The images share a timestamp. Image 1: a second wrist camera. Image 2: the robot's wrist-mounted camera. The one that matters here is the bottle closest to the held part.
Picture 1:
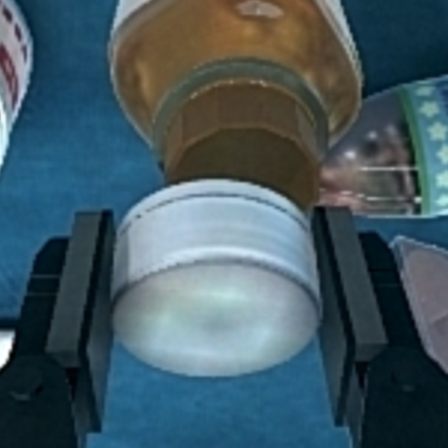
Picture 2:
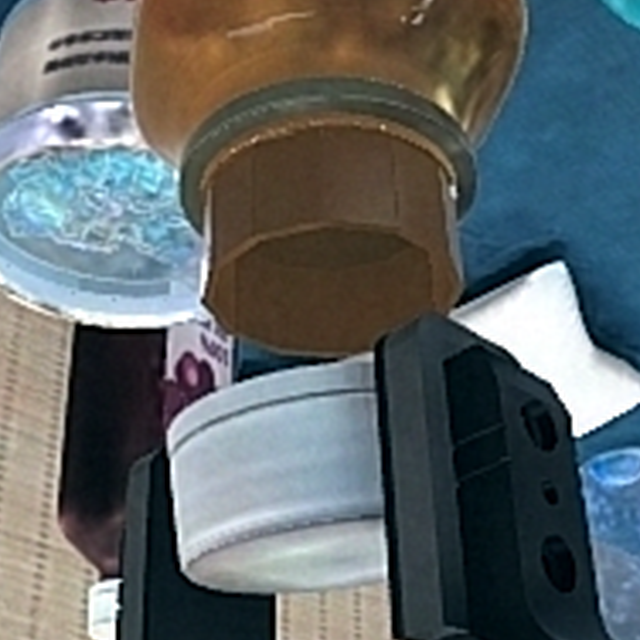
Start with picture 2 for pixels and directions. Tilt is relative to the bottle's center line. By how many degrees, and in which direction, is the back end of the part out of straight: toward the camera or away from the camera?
5°, away from the camera
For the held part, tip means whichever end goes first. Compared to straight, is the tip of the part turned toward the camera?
Yes
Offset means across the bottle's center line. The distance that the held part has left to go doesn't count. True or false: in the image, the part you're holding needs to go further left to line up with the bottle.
False
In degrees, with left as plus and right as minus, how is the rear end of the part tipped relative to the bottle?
-6°
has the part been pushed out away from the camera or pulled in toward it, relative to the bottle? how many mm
pushed out away from the camera, 7.3 mm
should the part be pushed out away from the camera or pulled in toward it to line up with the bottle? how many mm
pulled in toward the camera, 7.3 mm
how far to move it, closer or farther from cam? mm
closer, 7.3 mm
